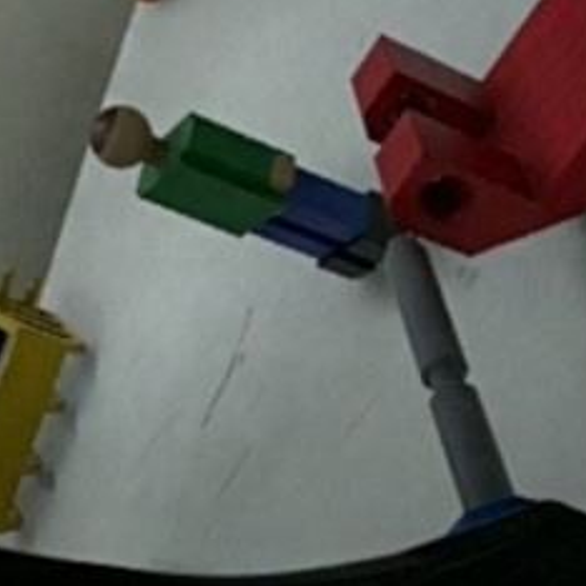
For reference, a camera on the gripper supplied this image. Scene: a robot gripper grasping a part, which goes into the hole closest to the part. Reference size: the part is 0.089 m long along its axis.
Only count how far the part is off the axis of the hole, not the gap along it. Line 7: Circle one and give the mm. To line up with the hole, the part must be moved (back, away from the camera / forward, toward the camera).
Forward, toward the camera, 6 mm

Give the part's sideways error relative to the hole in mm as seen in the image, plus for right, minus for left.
-10 mm

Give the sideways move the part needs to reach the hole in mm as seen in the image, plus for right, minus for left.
+10 mm
